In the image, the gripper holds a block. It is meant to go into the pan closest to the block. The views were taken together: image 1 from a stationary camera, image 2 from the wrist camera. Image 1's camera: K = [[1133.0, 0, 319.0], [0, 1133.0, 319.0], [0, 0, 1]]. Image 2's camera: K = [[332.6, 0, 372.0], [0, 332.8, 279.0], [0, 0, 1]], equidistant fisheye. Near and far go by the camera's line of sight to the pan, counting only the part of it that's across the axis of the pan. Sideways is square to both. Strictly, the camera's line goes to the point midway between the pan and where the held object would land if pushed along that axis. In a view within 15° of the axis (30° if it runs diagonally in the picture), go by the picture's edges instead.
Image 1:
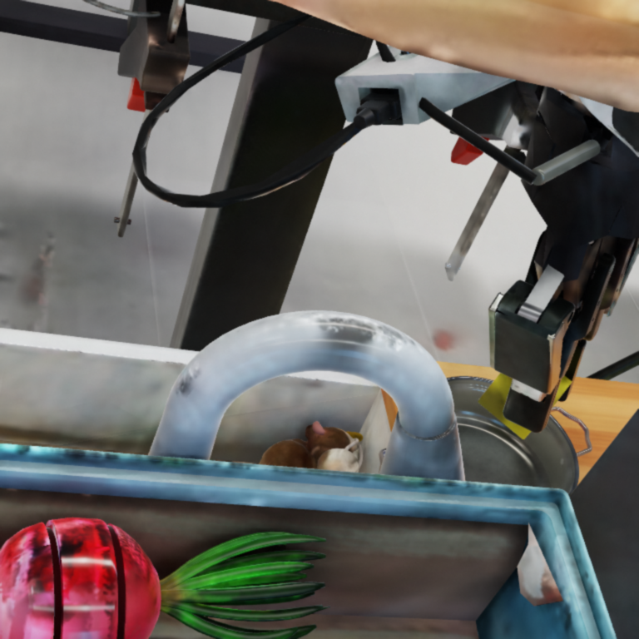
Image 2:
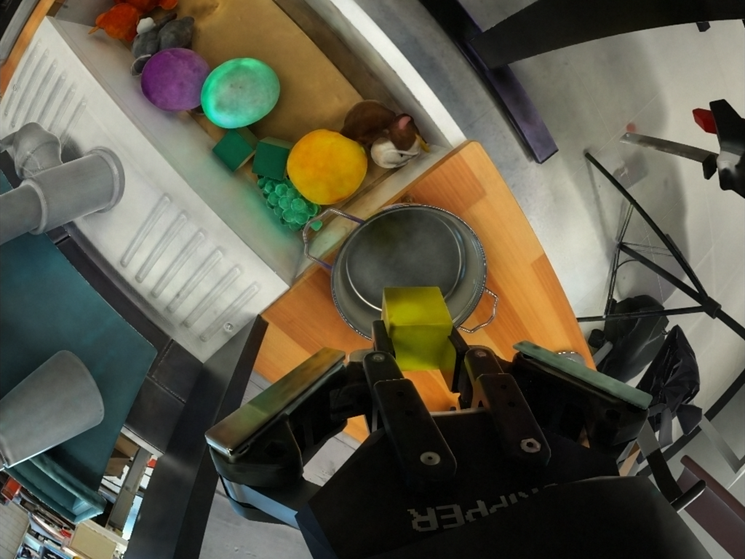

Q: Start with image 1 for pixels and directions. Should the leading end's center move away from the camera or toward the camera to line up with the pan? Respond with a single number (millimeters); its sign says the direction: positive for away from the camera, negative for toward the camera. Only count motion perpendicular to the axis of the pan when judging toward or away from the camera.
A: 8.0
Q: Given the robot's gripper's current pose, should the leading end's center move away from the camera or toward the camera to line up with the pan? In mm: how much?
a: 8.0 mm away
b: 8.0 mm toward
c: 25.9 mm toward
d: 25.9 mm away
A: a
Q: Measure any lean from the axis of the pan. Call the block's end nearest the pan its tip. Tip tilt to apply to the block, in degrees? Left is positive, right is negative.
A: -7°
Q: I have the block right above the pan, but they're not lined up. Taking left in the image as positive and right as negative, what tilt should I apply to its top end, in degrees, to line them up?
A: 7°
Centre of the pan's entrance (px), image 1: [495, 442]
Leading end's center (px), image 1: [510, 407]
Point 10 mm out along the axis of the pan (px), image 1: [502, 430]
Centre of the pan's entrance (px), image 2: [412, 283]
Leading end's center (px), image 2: [408, 310]
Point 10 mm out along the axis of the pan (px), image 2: [415, 291]
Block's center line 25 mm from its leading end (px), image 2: [416, 343]
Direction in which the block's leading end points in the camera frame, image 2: [-0.07, -0.55, 0.83]
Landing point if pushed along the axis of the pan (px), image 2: [399, 281]
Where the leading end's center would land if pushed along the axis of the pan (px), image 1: [486, 448]
